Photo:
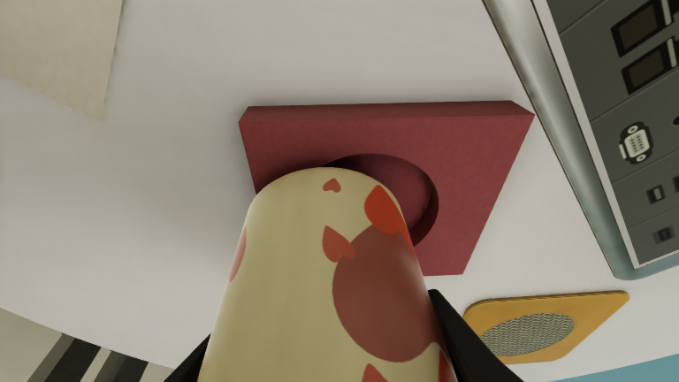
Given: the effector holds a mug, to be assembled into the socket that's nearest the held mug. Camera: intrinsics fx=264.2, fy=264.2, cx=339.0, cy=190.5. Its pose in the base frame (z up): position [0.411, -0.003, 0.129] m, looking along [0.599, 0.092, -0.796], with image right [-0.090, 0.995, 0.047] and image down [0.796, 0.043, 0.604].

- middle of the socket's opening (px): (364, 218)
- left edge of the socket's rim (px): (290, 225)
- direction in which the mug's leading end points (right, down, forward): [-0.05, -0.67, 0.74]
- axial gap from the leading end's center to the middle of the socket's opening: 3.7 mm
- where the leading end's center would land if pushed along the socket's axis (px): (325, 219)

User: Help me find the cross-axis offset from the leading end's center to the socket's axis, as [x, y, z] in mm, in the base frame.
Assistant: [-1.8, 21.1, 0.0]

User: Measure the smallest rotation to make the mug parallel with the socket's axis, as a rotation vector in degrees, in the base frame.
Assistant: [1, -5, 0]

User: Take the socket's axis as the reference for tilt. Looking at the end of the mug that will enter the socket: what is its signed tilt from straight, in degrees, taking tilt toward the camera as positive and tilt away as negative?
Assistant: 5°

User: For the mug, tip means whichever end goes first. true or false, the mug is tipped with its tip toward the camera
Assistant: true

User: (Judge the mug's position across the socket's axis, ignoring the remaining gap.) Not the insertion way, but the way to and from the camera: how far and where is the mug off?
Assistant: 1.8 mm too close to the camera

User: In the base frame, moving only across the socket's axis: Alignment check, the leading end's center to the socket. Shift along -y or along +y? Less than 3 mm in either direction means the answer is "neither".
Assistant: +y

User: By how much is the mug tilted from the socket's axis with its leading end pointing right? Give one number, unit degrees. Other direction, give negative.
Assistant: 0
